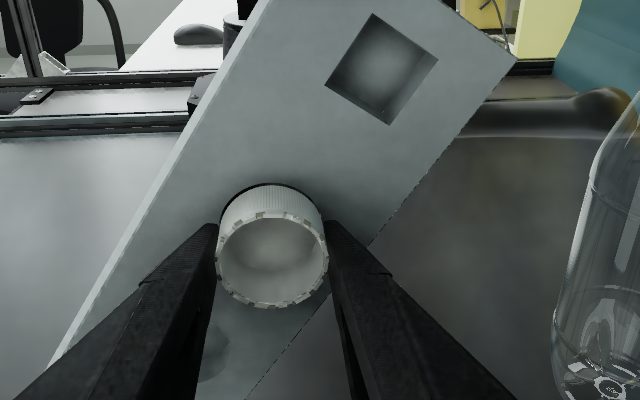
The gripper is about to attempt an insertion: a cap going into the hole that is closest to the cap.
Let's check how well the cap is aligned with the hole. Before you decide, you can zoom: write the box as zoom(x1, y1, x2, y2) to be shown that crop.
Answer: zoom(210, 140, 380, 310)
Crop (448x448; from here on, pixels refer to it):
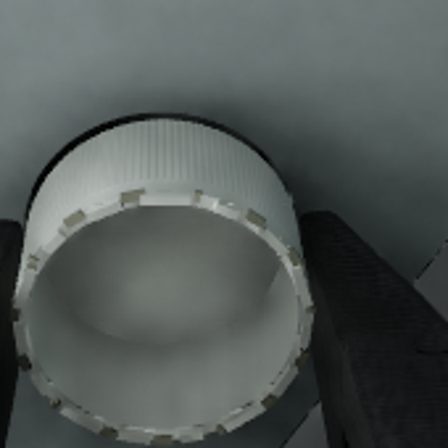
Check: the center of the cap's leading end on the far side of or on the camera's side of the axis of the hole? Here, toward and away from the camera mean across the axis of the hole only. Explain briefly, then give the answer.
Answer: Leading end at (162, 233), hole at (161, 233)
Gap along the axis ≈ 2.6 mm
Pushed straight in, it lands at (162, 221)
Its miss has a component of 12.2 px towards the camera
Scale that way ≈ 7.55 px/mm
Offset = 12.2 / 7.55 = 1.6 mm
So: Camera's side
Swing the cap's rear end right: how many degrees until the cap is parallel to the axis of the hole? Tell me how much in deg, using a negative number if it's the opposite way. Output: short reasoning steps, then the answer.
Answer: Leading end at (162, 233)
10 mm back along its center line: (163, 281)
If it were straight, that would be at (163, 283)
The difference has a component of 0.3 px right
At about 9.52 px/mm, that's 0.3 / 9.52 = 0.0 mm
Its rear end leans asin(0.0 / 10) = 0° that way
So: 0
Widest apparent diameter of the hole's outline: 272 px
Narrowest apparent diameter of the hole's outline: 231 px
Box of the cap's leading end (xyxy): [29, 114, 294, 342]
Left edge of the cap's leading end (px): (28, 235)
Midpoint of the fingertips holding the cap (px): (162, 232)
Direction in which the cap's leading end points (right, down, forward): [-0.09, -0.46, 0.88]
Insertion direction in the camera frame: [-0.08, -0.48, 0.87]
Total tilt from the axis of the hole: 1°
